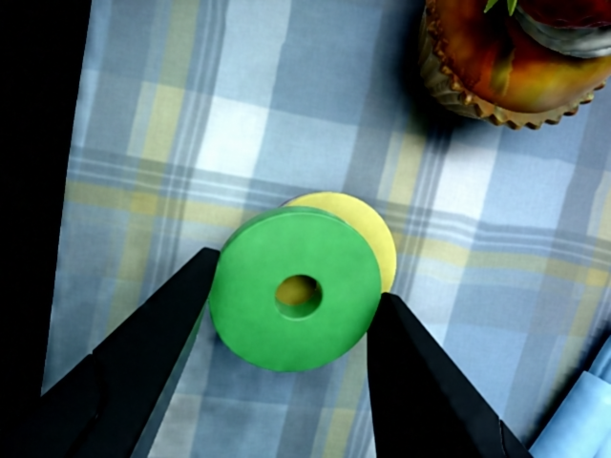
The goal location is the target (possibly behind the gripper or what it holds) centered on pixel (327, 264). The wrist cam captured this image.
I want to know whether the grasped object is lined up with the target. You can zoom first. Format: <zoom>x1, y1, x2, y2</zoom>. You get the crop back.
<zoom>110, 60, 490, 440</zoom>
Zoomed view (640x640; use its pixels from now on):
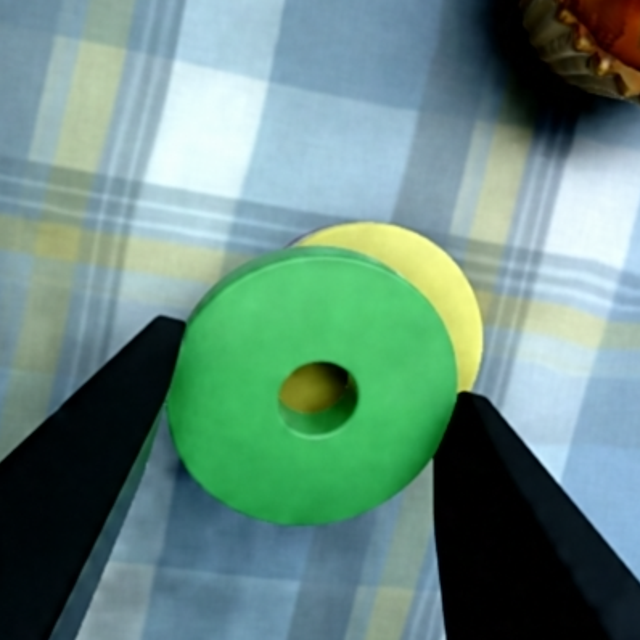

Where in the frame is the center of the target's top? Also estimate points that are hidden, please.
(366, 344)

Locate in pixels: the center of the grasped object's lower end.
(311, 378)

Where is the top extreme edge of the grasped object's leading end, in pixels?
(314, 244)

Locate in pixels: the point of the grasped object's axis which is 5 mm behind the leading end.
(315, 391)

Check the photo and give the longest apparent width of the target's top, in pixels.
244

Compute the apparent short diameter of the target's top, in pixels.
234

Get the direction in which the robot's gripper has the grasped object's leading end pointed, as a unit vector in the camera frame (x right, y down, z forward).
[-0.17, -0.25, 0.95]

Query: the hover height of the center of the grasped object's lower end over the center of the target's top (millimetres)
10.1

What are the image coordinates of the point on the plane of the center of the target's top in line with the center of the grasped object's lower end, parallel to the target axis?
(307, 363)

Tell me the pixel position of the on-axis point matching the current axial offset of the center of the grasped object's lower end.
(377, 357)

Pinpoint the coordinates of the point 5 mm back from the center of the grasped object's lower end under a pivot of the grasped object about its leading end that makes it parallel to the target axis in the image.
(313, 386)

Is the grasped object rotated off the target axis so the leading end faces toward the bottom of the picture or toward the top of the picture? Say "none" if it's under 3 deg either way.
Up

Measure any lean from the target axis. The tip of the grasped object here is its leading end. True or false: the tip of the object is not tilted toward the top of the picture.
False

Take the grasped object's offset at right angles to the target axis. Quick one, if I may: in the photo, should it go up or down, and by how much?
Up, 3.2 mm
